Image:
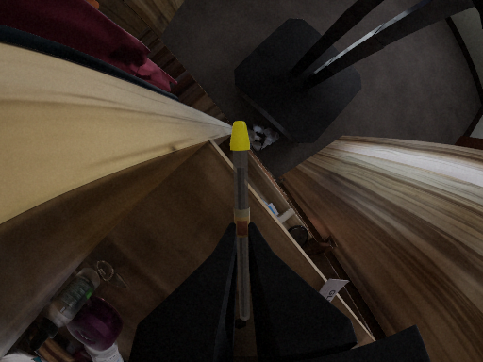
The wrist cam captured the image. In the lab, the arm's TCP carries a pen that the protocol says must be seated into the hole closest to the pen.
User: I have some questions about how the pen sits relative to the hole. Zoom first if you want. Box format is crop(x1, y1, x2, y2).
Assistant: crop(200, 260, 300, 360)
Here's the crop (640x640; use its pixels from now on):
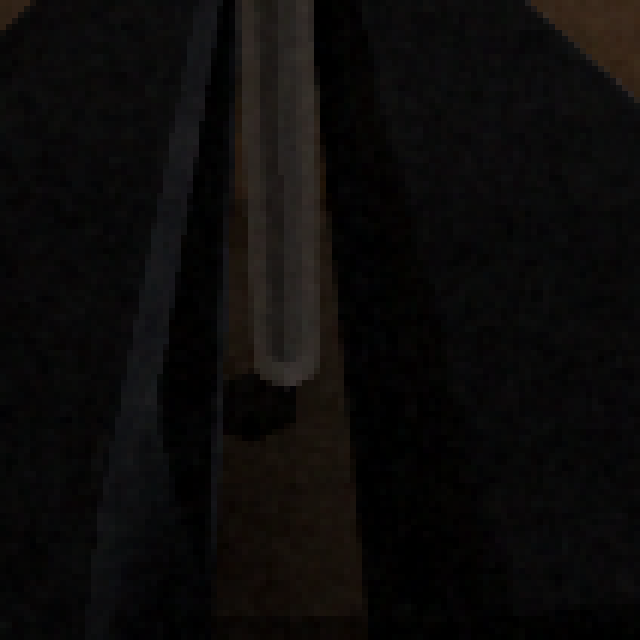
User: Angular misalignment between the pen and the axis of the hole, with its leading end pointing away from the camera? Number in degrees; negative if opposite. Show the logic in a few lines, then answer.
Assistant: If it were straight, the pen would be seen about 39° from end-on
It's seen about 39° from end-on
Its tail end leans 39 - 39 = 0°
Answer: 0
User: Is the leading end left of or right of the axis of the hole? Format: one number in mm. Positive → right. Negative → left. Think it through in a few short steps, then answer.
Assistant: Leading end at [286, 367], hole at [251, 406]
Gap along the axis ≈ 1.2 mm
Pushed straight in, it lands at [286, 373]
Its miss has a component of 37.1 px right
Scale that way ≈ 9.31 px/mm
Offset = 37.1 / 9.31 = 4.0 mm
Answer: 4.0
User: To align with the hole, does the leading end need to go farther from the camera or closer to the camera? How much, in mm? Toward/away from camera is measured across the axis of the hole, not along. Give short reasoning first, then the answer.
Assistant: Leading end at [286, 367], hole at [251, 406]
Gap along the axis ≈ 1.2 mm
Pushed straight in, it lands at [286, 373]
Its miss has a component of 30.4 px farther from the camera
Scale that way ≈ 6.81 px/mm
Offset = 30.4 / 6.81 = 4.5 mm
Answer: 4.5 mm closer
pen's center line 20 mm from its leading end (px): [283, 247]
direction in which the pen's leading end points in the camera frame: [0.03, 0.97, 0.24]
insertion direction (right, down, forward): [0.04, 0.97, 0.24]
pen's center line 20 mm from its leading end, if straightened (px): [279, 247]
